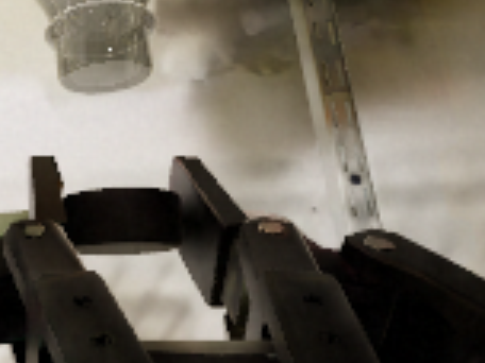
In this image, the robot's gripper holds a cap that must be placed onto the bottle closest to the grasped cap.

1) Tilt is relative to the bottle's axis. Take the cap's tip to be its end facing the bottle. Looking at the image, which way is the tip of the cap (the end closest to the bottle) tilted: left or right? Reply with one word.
right
